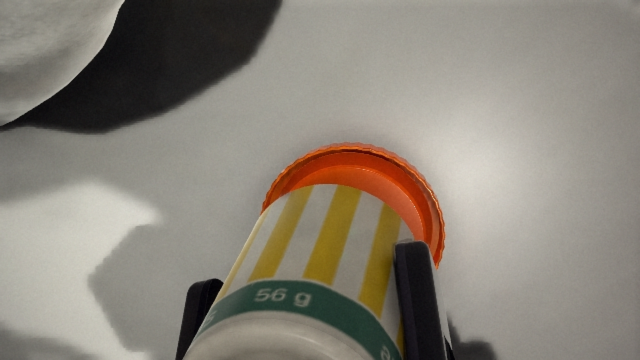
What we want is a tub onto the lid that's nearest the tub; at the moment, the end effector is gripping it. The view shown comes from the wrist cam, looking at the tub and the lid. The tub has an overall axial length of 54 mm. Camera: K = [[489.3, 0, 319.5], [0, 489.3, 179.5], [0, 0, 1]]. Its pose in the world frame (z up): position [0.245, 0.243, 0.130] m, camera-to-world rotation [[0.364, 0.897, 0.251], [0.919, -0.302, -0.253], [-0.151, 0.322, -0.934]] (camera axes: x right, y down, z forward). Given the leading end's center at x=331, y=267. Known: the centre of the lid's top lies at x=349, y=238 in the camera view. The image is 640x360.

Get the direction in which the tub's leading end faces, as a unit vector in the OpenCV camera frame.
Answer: [0.18, -0.30, 0.94]
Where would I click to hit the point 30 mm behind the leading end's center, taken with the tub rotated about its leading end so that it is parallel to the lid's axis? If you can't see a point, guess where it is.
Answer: x=313, y=339
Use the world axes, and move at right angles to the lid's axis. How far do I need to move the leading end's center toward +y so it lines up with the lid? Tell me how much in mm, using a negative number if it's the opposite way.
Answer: +5.0
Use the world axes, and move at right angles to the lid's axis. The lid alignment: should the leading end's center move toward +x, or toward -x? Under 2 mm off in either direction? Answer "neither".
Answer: -x
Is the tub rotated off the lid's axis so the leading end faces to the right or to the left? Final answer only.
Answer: Right
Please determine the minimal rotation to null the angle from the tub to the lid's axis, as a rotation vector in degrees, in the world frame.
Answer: [-1, 2, 0]
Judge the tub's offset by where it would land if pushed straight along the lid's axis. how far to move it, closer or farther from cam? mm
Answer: closer, 5.2 mm
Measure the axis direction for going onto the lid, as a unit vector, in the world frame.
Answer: [0.00, 0.00, -1.00]
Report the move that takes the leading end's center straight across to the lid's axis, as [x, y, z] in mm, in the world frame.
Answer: [-2.9, 5.0, 0.0]
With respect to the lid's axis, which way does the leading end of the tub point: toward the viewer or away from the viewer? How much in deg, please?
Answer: Away, 1 degree
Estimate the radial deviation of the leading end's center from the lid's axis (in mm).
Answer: 5.8 mm
